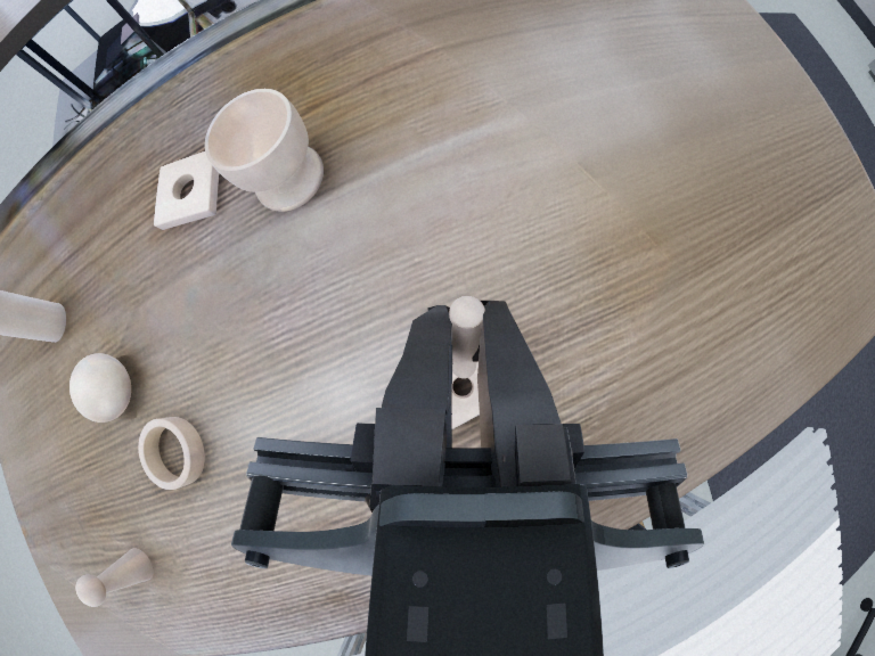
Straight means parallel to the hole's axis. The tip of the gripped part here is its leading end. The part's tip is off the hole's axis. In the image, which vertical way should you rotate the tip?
Up

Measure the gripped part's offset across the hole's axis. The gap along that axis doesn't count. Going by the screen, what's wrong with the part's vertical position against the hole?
It's high
